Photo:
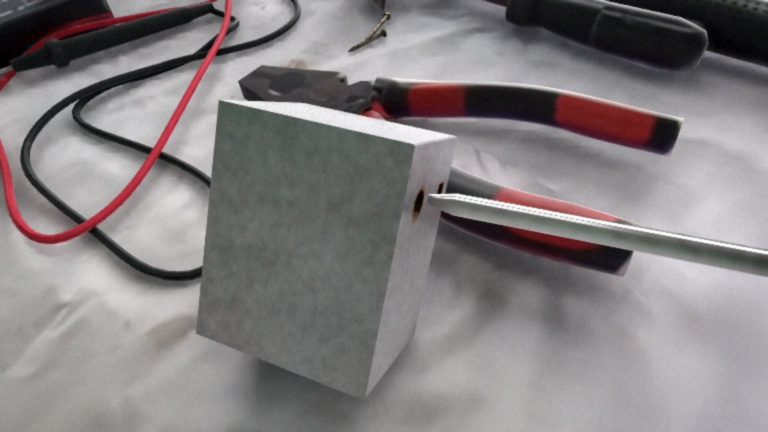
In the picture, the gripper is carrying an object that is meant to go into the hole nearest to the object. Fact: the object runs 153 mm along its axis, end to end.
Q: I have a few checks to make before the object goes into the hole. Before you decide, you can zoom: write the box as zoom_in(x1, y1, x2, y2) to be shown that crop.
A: zoom_in(370, 120, 520, 270)
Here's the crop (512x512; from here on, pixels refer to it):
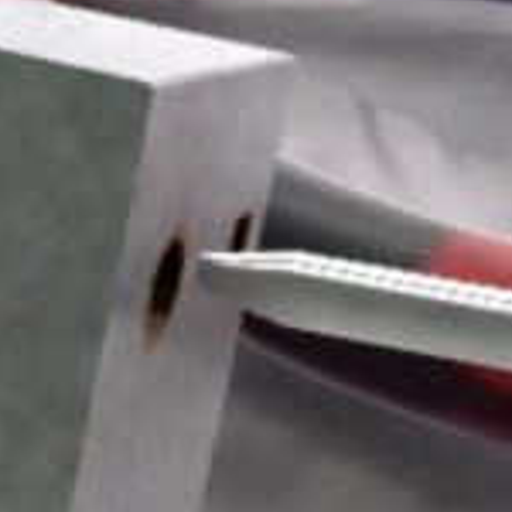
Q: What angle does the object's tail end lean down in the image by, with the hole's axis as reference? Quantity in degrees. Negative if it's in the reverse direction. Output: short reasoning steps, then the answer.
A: Leading end at [201, 270]
10 mm back along its center line: [348, 298]
If it were straight, that would be at [347, 308]
The difference has a component of 9.9 px up in the image
At about 15.54 px/mm, that's 9.9 / 15.54 = 0.6 mm
Its tail end leans asin(0.6 / 10) = 3° that way, so its leading end points down in the image
=> -3
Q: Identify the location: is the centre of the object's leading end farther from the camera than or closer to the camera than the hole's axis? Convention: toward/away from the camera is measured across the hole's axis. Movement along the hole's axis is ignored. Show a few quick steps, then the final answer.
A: Leading end at [201, 270], hole at [165, 287]
Gap along the axis ≈ 2.7 mm
Pushed straight in, it lands at [163, 261]
Its miss has a component of 9.1 px closer to the camera
Scale that way ≈ 3.63 px/mm
Offset = 9.1 / 3.63 = 2.5 mm
=> Closer
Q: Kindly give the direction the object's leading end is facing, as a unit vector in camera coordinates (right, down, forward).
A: [-0.92, -0.19, 0.35]
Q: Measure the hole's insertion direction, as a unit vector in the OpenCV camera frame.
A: [-0.92, -0.25, 0.30]
